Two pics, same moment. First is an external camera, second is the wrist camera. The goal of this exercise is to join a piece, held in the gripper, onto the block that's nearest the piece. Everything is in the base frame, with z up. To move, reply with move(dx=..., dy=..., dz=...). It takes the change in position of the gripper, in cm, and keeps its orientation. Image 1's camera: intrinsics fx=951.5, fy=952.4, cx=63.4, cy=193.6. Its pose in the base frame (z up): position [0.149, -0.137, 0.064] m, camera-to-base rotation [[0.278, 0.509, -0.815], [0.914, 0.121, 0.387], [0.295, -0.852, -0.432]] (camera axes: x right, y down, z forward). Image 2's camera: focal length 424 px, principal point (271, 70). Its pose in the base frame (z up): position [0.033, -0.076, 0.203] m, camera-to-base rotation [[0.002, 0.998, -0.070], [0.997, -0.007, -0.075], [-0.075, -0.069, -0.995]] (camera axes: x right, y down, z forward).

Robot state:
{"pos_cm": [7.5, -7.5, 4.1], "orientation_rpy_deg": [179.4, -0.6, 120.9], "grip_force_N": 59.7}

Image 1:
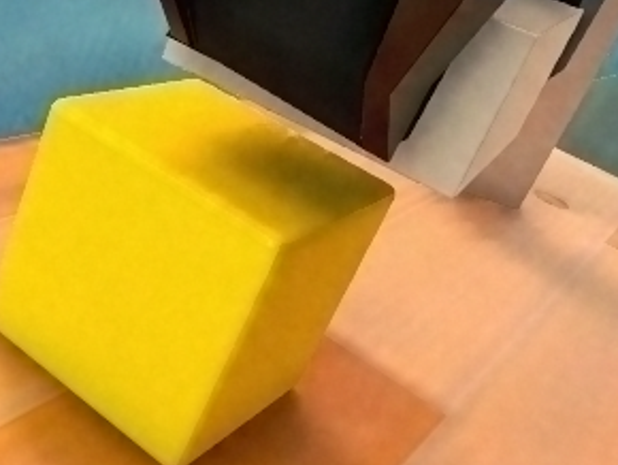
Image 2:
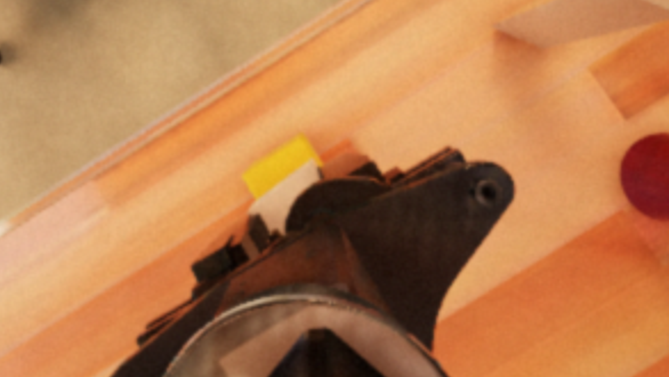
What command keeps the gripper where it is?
move(dx=0.0, dy=0.0, dz=0.0)
